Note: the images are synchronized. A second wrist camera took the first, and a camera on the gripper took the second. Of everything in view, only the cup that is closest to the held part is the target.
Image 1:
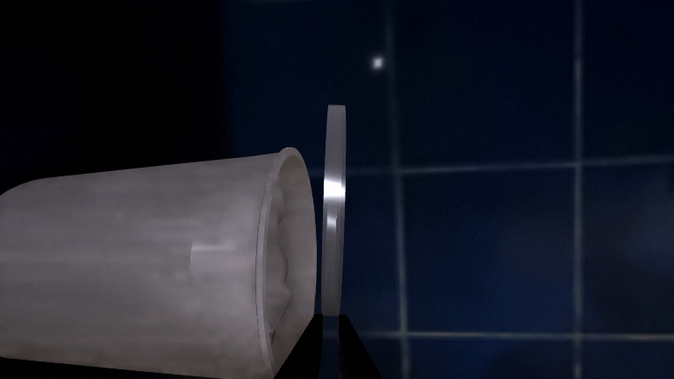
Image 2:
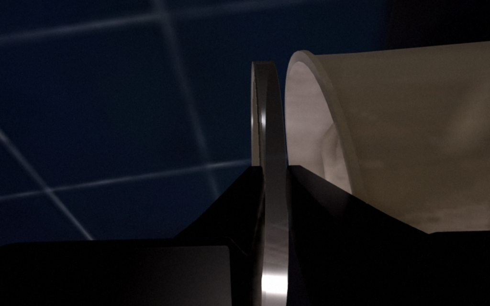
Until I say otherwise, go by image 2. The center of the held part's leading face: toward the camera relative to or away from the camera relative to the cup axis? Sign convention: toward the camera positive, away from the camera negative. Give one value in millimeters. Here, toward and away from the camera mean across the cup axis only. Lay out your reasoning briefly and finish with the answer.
Image 2: leading end at (273, 187), cup at (313, 203)
Image 1: leading end at (326, 208), cup at (298, 259)
Let g be the gap along the axis, d the offset away from image 2's camera, and s the offset downward in image 2
s ≈ -9.1 mm
In image 2 it looks 17.0 mm out along the axis: 0.98 g + 0.18 d + 0.01 s = 17.0
In image 1 it looks -28.5 mm across the axis (down is positive): -0.96 d - 0.29 s = -28.5
Solving: g = 11.5 mm, d = 32.4 mm
=> -32.4
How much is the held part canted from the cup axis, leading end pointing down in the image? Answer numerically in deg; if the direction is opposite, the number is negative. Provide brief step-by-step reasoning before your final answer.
Leading end at (273, 187)
10 mm back along its center line: (251, 187)
If it were straight, that would be at (251, 190)
The difference has a component of 2.7 px up in the image
At about 2.15 px/mm, that's 2.7 / 2.15 = 1.3 mm
Its tail end leans asin(1.3 / 10) = 7° that way, so its leading end points down in the image
=> 7
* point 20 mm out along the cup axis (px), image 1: (338, 258)
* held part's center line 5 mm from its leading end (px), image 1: (334, 208)
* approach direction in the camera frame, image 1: [-1.00, 0.03, 0.09]
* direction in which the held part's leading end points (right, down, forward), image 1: [-1.00, -0.03, -0.01]
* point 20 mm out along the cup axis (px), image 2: (261, 211)
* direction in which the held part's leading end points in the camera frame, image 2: [1.00, -0.03, 0.00]
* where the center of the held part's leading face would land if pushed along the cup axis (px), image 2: (297, 183)
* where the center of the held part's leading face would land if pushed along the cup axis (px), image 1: (306, 208)
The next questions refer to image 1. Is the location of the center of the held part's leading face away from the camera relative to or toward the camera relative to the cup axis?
away
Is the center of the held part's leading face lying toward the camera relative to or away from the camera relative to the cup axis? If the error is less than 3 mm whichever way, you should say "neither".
away
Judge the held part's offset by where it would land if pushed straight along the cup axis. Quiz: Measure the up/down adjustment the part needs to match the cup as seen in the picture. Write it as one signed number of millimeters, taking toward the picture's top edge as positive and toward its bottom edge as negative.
-26.9 mm
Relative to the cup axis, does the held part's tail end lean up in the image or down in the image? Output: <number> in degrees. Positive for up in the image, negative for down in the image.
-3
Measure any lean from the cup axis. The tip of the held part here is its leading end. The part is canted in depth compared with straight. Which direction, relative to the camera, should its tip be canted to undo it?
Away from the camera
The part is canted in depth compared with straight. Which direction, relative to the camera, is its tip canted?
Toward the camera
